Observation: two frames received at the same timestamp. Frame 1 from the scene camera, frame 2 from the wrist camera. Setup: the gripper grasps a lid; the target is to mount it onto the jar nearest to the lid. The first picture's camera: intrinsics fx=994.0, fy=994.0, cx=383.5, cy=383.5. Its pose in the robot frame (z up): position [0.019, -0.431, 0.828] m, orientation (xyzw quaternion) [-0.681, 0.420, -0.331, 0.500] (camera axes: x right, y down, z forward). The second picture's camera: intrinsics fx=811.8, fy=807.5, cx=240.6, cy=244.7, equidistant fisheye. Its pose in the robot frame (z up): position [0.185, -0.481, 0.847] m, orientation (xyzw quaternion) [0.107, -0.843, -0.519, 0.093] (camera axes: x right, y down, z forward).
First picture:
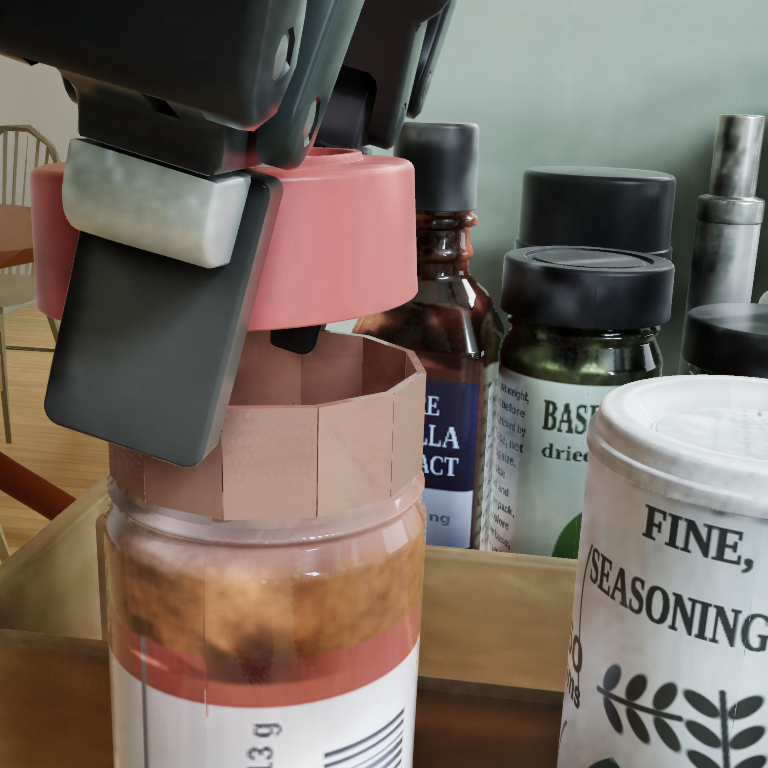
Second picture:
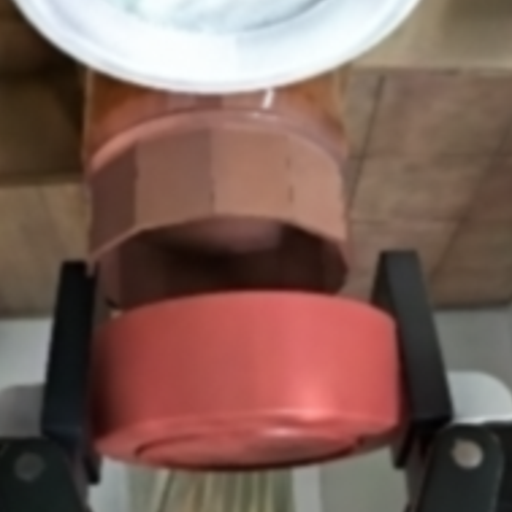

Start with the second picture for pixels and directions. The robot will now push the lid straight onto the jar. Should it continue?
No. Tilt the lid's back end 2° towards the camera, pivoting on its leading end. Shift the lid 3.7 mm left and 4.6 mm towards the camera. Then guide it straight on.
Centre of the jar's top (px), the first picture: (267, 361)
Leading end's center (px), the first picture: (231, 293)
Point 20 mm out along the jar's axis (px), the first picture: (267, 234)
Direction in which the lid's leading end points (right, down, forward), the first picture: [0.01, 0.96, 0.27]
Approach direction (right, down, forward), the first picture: [-0.03, 0.96, 0.28]
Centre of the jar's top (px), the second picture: (219, 278)
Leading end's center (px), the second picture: (243, 344)
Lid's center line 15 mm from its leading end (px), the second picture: (247, 424)
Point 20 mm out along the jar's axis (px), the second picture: (223, 383)
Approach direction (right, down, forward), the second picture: [-0.05, -0.90, 0.44]
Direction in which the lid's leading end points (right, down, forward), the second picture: [-0.04, -0.91, 0.41]
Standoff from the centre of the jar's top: 11.4 mm
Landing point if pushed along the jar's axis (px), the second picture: (240, 287)
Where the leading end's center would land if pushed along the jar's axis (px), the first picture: (232, 365)
